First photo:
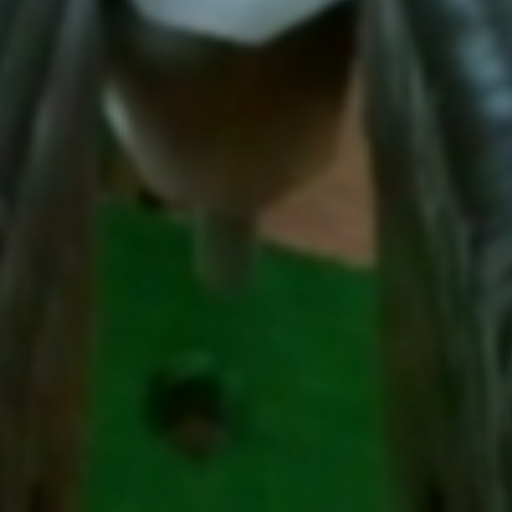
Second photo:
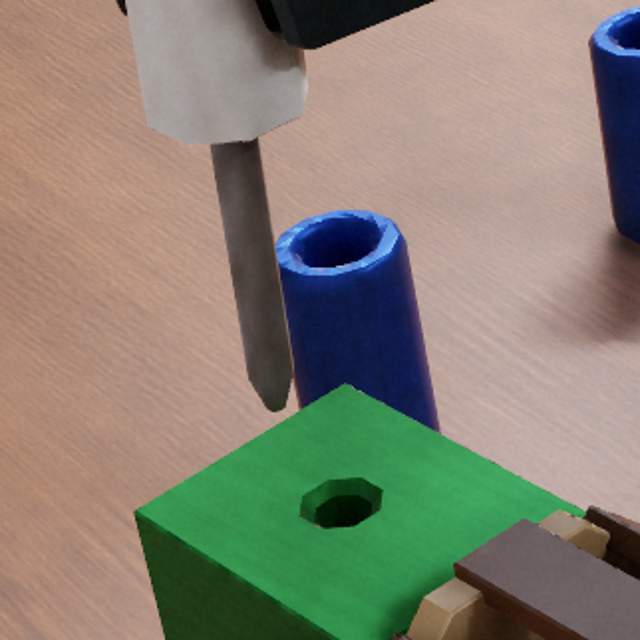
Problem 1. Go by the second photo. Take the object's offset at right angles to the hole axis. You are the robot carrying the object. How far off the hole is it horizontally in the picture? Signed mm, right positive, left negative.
-4.2 mm
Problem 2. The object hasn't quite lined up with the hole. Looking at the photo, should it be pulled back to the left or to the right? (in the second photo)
It should be pulled back to the right.
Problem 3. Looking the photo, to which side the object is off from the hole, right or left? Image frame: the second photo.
Left
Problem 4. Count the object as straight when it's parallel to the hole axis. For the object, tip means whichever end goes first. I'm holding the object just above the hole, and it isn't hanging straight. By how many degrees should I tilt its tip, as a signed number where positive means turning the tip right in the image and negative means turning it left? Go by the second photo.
2°
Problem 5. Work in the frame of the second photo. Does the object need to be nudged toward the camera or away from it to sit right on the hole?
Away from it
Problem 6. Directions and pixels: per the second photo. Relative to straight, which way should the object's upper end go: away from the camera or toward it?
Its upper end should go toward the camera.
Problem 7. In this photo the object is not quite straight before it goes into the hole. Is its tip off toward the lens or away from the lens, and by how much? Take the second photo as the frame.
Toward the lens, 2°
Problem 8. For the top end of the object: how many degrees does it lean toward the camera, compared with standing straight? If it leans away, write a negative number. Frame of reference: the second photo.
-2°
